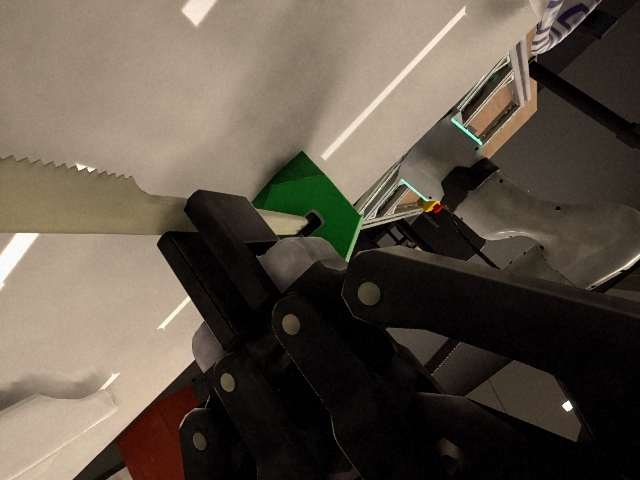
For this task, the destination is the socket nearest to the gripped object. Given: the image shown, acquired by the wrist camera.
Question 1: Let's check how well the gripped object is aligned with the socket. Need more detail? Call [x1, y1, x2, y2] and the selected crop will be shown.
[260, 170, 360, 270]
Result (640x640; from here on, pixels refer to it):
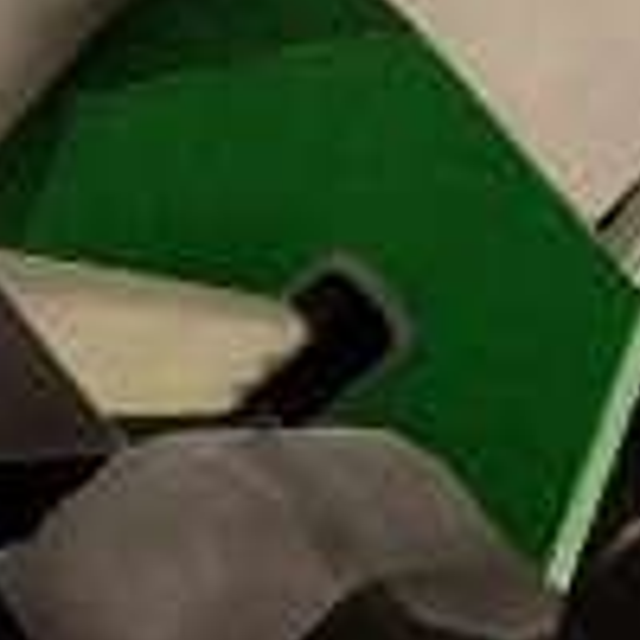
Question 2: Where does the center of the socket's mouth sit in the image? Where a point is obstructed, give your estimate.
x=294, y=365
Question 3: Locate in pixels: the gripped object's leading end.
x=263, y=357
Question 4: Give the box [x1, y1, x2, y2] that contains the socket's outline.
[197, 269, 392, 459]
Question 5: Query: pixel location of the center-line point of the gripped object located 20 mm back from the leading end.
x=120, y=347
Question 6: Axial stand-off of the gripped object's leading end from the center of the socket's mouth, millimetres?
Hard to tell from nearly end-on: probably 0 to 7 mm. A side view would settle it.
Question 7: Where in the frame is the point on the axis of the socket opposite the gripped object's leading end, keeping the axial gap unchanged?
x=282, y=365
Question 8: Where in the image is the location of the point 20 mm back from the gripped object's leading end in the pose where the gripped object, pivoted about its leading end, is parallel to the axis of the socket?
x=190, y=354
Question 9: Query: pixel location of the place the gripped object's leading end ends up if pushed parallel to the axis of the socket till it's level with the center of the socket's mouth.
x=276, y=358
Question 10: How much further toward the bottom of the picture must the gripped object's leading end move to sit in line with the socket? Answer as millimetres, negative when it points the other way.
0.6
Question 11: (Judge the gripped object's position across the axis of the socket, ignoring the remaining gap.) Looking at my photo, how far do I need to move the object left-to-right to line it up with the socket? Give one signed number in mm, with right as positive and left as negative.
+1.5 mm
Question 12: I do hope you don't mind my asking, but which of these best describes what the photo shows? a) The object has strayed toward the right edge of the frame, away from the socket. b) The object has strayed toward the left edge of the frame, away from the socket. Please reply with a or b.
b
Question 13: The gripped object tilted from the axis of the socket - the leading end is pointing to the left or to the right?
right
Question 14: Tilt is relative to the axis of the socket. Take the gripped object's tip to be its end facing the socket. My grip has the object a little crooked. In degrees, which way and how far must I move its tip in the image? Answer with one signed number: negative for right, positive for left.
15°
